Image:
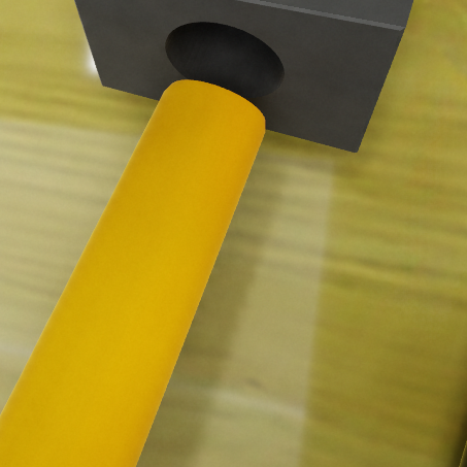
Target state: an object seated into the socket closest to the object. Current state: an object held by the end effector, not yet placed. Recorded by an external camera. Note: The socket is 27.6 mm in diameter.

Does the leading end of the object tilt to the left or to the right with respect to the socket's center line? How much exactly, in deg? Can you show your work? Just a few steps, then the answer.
Leading end at [217, 103]
50 mm back along its center line: [128, 303]
If it were straight, that would be at [135, 303]
The difference has a component of 6.7 px to the left
At about 4.89 px/mm, that's 6.7 / 4.89 = 1.4 mm
Its back end leans asin(1.4 / 50) = 2° that way, so its leading end points to the right
=> 2° right
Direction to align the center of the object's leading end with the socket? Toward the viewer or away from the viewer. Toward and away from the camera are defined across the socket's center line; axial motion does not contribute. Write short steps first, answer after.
Leading end at [217, 103], socket at [222, 62]
Gap along the axis ≈ 7.0 mm
Pushed straight in, it lands at [227, 78]
Its miss has a component of 13.8 px away from the viewer
Scale that way ≈ 2.37 px/mm
Offset = 13.8 / 2.37 = 5.8 mm
=> toward
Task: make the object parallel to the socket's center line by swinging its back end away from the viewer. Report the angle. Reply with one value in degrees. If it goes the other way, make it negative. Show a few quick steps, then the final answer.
If it were straight, the object would be seen about 60° from end-on
It's seen about 69° from end-on
Its back end leans 69 - 60 = 9° away from the viewer, so its leading end points toward the viewer
=> -9
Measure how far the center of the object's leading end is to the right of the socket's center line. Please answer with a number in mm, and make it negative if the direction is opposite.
2.5
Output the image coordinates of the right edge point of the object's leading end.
[266, 122]
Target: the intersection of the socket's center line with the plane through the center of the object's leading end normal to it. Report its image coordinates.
[212, 87]
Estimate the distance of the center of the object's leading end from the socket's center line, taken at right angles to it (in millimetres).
6.3
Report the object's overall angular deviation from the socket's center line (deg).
9
